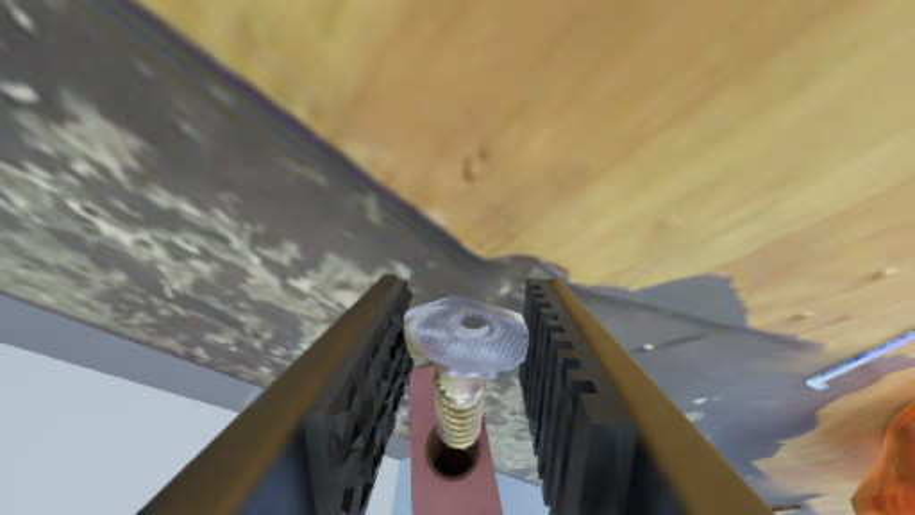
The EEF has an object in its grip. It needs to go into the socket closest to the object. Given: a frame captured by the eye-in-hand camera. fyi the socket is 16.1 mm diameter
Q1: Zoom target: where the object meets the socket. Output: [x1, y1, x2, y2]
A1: [360, 310, 560, 510]
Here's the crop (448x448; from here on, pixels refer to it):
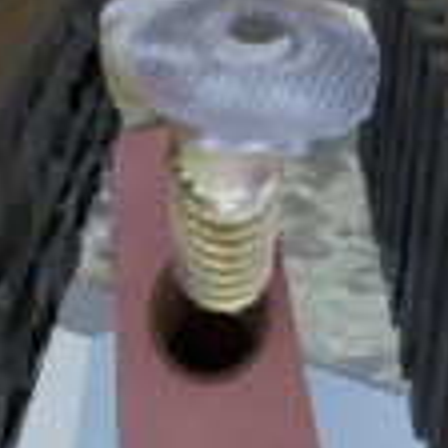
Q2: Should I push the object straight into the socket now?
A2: Not yet. Move the object 2.1 mm left and 1.6 mm to the far side. Then slide it straight in.
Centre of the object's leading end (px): (223, 261)
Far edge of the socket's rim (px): (208, 253)
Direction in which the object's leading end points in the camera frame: [0.00, 0.75, 0.66]
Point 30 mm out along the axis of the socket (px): (205, 224)
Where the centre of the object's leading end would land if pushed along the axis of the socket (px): (223, 321)
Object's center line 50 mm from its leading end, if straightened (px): (221, 15)
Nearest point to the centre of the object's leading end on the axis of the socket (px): (206, 249)
